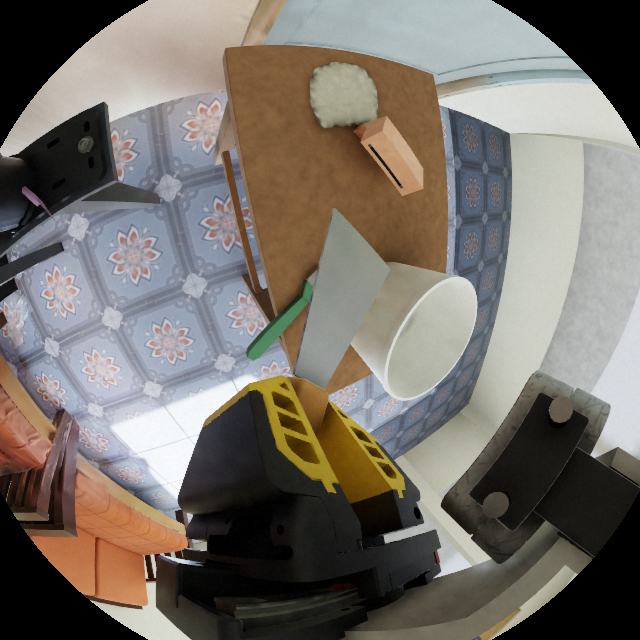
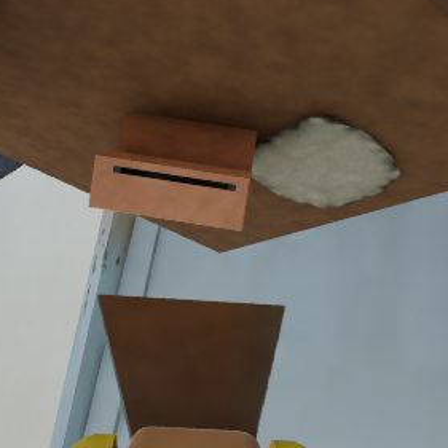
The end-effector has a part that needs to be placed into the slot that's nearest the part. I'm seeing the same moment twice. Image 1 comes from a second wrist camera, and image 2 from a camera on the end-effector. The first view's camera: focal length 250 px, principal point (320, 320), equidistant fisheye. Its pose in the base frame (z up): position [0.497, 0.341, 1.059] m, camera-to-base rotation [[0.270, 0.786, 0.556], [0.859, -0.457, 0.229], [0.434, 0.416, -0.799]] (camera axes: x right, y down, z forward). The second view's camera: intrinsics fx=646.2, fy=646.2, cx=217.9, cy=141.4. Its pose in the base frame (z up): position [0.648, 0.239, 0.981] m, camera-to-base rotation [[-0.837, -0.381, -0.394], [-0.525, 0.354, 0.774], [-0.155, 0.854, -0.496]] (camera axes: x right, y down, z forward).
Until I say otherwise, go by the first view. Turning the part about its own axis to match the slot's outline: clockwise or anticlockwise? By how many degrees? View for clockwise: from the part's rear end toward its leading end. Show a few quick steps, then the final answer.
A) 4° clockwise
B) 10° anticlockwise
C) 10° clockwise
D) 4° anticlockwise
Across its leading end, its midline runs from (333, 207) to (389, 268)
Matched to the slot, that would run from (336, 206) to (386, 269)
So it's rolled about 4° anticlockwise
Answer: A
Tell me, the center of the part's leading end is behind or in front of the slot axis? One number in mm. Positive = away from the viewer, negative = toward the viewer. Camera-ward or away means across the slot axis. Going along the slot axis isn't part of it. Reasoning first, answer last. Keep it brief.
Leading end at (364, 240), slot at (386, 167)
Gap along the axis ≈ 158.8 mm
Pushed straight in, it lands at (388, 139)
Its miss has a component of 27.0 px toward the viewer
Scale that way ≈ 0.71 px/mm
Offset = 27.0 / 0.71 = 38.0 mm
Answer: -38.0
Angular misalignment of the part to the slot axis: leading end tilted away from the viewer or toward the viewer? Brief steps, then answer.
If it were straight, the part would be seen about 49° from end-on
It's seen about 45° from end-on
Its rear end leans 49 - 45 = 4° toward the viewer, so its leading end points away from the viewer
Answer: away
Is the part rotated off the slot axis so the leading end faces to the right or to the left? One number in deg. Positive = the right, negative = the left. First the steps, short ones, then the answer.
Leading end at (364, 240)
50 mm back along its center line: (341, 299)
If it were straight, that would be at (347, 304)
The difference has a component of 6.6 px to the left
At about 1.76 px/mm, that's 6.6 / 1.76 = 3.8 mm
Its rear end leans asin(3.8 / 50) = 4° that way, so its leading end points to the right
Answer: 4
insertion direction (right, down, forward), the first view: [0.28, -0.89, 0.35]
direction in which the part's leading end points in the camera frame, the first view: [0.35, -0.85, 0.40]
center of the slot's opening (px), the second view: (174, 178)
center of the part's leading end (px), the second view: (192, 302)
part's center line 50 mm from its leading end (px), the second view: (191, 358)
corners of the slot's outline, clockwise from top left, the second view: (120, 167), (228, 183), (227, 189), (120, 173)
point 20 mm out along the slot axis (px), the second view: (169, 181)
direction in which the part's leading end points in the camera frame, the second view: [-0.04, -0.04, 1.00]
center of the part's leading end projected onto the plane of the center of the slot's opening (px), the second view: (220, 226)
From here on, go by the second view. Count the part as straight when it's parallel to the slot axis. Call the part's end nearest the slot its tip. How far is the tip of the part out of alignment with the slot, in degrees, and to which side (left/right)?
6 degrees, left
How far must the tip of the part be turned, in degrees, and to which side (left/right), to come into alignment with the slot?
6 degrees, right
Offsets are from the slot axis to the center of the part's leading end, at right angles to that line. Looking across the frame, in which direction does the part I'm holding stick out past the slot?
To the right.
